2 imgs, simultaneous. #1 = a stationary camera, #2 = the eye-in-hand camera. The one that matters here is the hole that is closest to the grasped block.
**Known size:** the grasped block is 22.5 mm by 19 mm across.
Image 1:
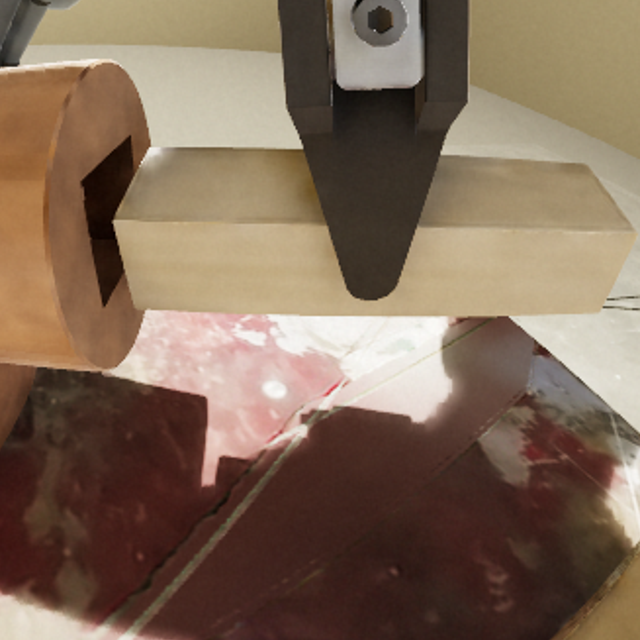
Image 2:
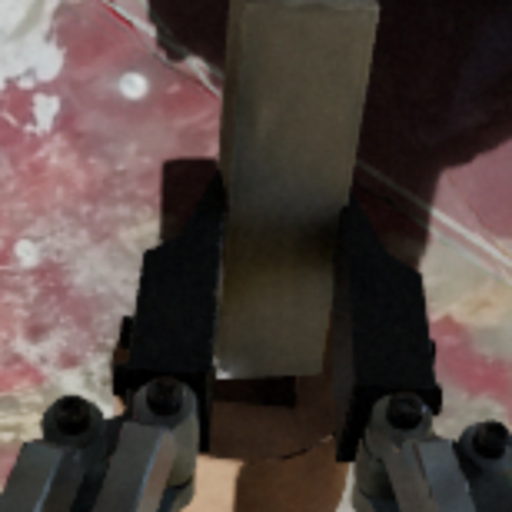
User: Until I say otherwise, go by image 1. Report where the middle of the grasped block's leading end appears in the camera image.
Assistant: (140, 225)

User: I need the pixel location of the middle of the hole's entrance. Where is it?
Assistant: (116, 215)

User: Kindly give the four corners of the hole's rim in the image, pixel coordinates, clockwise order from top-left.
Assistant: (80, 181), (130, 134), (142, 239), (103, 309)

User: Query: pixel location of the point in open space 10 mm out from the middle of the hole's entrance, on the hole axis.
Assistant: (167, 215)

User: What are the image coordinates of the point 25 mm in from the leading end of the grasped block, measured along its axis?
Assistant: (282, 229)

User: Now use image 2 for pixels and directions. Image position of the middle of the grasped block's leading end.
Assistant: (262, 347)

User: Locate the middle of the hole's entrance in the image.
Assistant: (238, 364)

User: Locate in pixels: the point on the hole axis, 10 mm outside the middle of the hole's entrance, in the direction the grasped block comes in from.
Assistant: (240, 331)

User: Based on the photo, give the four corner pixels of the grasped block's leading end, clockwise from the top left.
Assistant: (207, 320), (305, 317), (320, 375), (216, 379)

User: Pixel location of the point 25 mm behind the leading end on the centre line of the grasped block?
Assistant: (272, 256)

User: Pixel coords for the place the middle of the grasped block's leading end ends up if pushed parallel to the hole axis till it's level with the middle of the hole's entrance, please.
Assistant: (261, 368)

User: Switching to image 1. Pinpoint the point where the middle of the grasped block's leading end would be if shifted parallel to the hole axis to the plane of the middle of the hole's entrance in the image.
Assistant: (107, 225)

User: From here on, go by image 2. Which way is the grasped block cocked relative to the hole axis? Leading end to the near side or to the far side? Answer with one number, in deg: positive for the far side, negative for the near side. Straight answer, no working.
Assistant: -0.7

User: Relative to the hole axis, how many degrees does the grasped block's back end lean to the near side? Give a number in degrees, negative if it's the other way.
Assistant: -0.7

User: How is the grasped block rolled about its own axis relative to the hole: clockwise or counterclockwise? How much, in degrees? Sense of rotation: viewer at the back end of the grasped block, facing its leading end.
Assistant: 12.1° counterclockwise

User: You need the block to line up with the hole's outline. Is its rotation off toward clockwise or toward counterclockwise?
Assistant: It's off toward counterclockwise.

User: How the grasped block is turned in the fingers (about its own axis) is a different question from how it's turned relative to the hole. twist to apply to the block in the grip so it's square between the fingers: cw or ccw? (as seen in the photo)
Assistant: cw

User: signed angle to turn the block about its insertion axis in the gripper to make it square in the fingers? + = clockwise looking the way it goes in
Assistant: +8.8°

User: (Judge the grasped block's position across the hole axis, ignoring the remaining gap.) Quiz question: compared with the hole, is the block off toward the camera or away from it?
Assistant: Toward it

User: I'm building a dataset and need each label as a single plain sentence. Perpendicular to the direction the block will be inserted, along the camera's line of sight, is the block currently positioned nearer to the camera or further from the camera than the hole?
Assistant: It is positioned nearer to the camera.

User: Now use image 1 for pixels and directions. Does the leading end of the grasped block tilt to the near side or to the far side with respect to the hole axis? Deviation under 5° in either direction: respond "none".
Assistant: none
